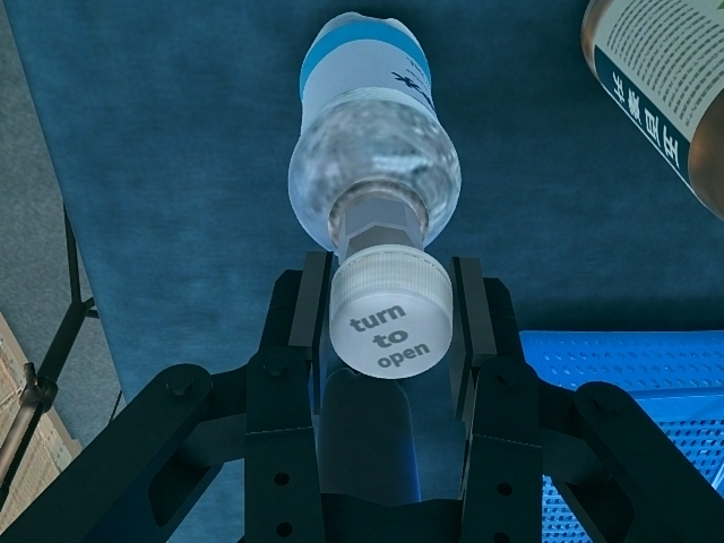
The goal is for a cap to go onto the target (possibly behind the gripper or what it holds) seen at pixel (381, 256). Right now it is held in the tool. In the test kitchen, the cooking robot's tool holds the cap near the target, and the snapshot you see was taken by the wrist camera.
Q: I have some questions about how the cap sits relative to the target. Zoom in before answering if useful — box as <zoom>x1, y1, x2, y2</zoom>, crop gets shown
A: <zoom>250, 90, 520, 360</zoom>
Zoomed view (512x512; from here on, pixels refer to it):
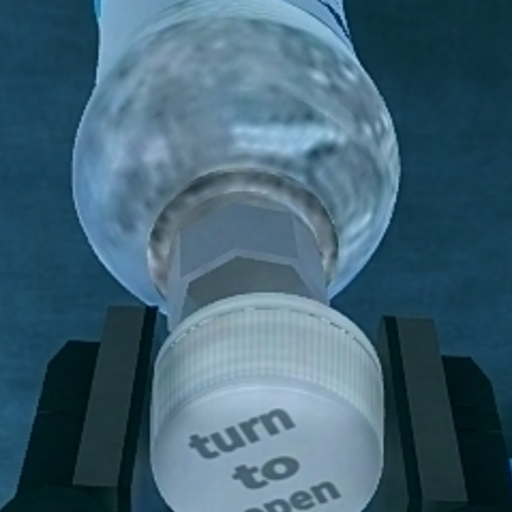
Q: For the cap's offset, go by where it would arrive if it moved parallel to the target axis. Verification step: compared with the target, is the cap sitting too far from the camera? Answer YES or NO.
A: NO
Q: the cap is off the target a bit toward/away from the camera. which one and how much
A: toward, 8.2 mm
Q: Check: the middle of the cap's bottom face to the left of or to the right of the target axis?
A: Right
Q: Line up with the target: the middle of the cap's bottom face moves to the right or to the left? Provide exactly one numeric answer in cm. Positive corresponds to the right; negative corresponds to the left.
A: -0.15
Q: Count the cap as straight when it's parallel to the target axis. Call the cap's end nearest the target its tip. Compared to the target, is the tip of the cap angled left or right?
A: Right.
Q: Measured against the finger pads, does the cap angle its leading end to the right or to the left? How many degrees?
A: 0.1° right
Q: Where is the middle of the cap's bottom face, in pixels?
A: [267, 385]
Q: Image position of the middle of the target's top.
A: [249, 315]
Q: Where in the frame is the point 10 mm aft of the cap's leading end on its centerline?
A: [266, 434]
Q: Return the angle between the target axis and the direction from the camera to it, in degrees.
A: 35.3
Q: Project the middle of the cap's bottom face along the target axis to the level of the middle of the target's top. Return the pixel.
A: [254, 270]
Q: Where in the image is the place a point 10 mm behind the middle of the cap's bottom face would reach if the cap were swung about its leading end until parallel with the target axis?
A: [272, 434]
